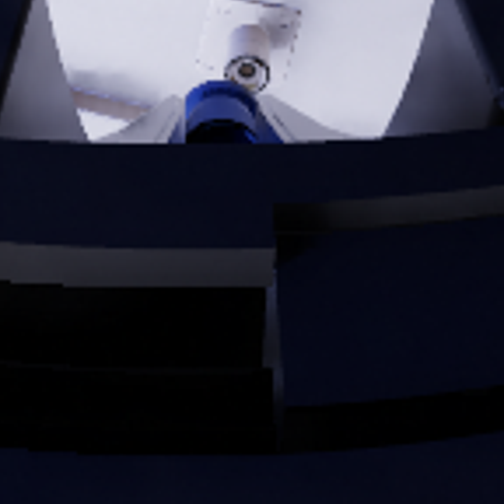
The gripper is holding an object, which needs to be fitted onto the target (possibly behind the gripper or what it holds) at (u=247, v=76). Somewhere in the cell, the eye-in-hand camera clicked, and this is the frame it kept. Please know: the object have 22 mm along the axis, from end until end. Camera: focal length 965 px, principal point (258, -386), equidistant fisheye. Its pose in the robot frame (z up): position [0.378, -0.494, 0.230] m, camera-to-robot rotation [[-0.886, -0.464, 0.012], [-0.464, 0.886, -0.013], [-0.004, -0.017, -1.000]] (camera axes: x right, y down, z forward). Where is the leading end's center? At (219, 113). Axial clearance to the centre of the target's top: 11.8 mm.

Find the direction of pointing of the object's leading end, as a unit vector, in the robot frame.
[0.04, 0.05, -1.00]

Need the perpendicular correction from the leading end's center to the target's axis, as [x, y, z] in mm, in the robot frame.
[-3.2, -3.5, 0.0]

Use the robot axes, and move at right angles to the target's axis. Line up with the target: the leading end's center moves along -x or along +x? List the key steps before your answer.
Move right ≈ 4.4 mm, along [-0.91, -0.41, 0.00]
Move to the far side ≈ -1.9 mm, along [-0.41, 0.91, 0.00]
x: 4.4 × -0.91 + -1.9 × -0.41 = -3.2 mm
Answer: -x

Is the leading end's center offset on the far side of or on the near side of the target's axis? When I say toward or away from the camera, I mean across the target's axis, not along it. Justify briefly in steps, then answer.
Leading end at (219, 113), target at (247, 76)
Gap along the axis ≈ 11.8 mm
Pushed straight on, it lands at (222, 83)
Its miss has a component of 9.1 px to the far side
Scale that way ≈ 4.72 px/mm
Offset = 9.1 / 4.72 = 1.9 mm
Answer: far side

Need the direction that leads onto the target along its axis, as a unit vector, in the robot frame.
[0.00, 0.00, -1.00]

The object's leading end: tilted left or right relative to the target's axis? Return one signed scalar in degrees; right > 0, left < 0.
-3
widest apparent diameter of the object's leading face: 82 px
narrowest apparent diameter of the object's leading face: 69 px
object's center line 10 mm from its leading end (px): (220, 140)
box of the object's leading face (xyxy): [179, 78, 260, 147]
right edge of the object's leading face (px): (260, 114)
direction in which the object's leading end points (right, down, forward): [-0.05, 0.04, 1.00]
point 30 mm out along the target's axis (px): (244, 158)
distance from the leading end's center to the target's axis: 4.8 mm
